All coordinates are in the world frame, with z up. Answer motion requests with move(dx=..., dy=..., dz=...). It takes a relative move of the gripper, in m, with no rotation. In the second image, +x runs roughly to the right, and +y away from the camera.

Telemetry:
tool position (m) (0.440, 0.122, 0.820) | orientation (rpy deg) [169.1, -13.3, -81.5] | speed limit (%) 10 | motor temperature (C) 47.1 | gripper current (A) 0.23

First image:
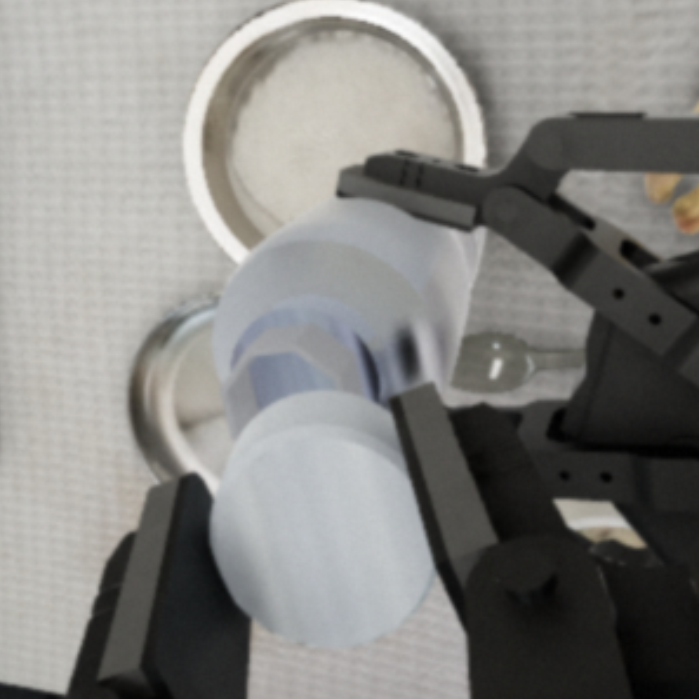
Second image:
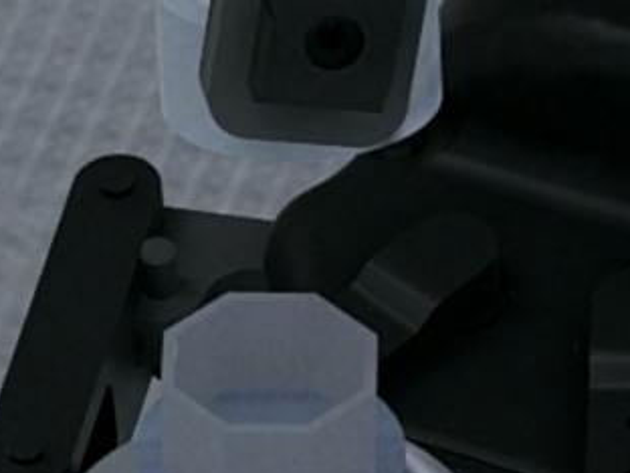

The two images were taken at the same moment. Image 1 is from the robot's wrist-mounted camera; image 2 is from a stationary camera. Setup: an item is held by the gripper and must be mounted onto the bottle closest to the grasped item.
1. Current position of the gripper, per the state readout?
(0.440, 0.122, 0.820)
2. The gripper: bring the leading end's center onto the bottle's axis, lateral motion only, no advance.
move(dx=-0.004, dy=-0.014, dz=0.000)
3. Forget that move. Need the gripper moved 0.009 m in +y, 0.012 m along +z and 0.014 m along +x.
move(dx=0.014, dy=0.009, dz=0.012)
